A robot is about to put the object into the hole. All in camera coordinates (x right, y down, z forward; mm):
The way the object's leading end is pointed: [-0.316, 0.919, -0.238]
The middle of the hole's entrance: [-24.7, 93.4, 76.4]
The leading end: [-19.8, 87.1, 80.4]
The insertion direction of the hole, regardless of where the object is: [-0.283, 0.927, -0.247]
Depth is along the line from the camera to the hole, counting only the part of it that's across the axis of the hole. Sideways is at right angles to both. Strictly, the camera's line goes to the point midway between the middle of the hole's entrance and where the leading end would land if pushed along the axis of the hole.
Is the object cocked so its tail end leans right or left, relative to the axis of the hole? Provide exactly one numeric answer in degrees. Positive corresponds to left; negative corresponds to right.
-2
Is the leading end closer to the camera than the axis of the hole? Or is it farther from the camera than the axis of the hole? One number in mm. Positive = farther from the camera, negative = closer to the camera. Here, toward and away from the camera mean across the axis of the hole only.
2
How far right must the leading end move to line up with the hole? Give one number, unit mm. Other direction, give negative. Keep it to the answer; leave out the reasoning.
-3
